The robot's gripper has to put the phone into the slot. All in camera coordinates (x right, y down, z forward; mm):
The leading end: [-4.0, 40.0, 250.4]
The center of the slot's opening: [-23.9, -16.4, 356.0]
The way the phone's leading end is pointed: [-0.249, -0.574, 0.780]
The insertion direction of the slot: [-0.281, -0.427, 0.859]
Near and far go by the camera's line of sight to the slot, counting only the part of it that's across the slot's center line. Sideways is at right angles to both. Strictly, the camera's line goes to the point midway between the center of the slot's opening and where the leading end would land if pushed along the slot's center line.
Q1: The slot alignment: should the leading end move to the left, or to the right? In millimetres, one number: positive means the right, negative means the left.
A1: +14.7
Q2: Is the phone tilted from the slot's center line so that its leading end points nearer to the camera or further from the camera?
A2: nearer
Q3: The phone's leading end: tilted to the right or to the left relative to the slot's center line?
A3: right
